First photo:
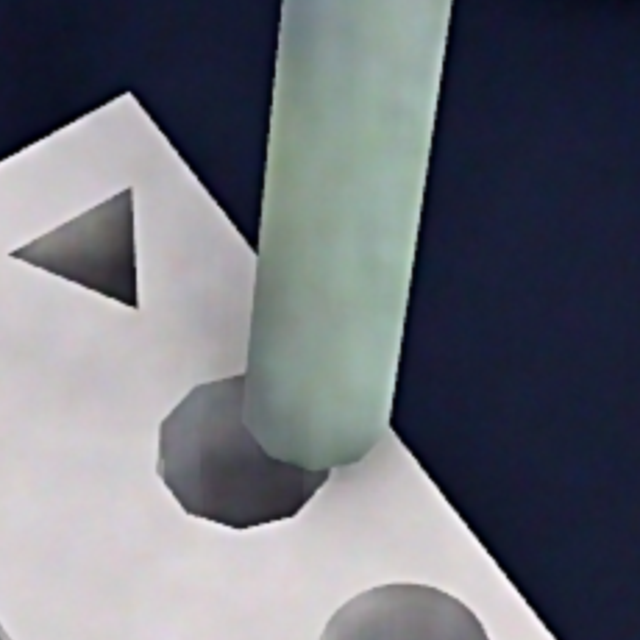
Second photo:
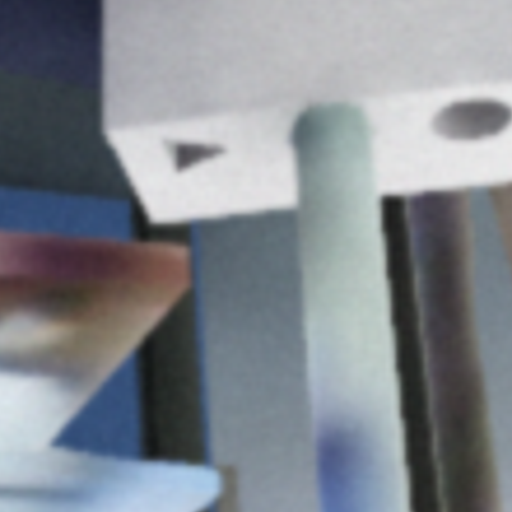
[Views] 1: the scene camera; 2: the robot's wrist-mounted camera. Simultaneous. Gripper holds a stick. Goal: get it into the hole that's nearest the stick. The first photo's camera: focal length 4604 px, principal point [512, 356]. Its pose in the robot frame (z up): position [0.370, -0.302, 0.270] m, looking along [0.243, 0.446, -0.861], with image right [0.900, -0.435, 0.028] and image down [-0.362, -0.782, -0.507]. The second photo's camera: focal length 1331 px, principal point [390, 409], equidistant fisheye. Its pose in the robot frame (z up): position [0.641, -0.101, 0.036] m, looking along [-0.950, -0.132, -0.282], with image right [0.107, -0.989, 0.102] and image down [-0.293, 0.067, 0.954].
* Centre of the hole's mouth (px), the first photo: [244, 450]
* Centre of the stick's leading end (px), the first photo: [316, 407]
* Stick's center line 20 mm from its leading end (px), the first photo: [332, 272]
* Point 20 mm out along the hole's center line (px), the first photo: [239, 329]
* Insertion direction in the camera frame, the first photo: [-0.03, 0.51, 0.86]
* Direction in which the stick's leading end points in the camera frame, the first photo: [-0.10, 0.56, 0.82]
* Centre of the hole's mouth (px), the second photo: [330, 136]
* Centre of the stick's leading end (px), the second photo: [331, 124]
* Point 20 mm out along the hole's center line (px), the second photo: [341, 242]
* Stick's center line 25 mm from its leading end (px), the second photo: [342, 256]
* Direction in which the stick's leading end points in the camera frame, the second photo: [-0.09, -0.92, 0.37]
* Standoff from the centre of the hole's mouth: 2 mm
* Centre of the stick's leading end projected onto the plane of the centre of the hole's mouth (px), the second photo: [330, 116]
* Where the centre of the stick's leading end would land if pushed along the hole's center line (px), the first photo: [316, 416]
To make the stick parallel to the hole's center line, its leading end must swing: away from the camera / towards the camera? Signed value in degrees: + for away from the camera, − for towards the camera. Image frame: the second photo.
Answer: -6
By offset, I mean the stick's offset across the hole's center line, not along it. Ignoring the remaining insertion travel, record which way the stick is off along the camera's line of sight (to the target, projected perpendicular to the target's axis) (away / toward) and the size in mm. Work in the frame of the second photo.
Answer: Toward, 7 mm
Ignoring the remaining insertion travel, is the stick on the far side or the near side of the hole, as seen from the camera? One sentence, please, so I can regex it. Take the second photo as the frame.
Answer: It is on the near side.
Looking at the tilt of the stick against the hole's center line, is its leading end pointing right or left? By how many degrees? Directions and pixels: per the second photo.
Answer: Right, 1 degree
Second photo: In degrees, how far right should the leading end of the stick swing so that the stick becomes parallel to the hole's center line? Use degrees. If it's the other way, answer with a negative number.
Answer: -1
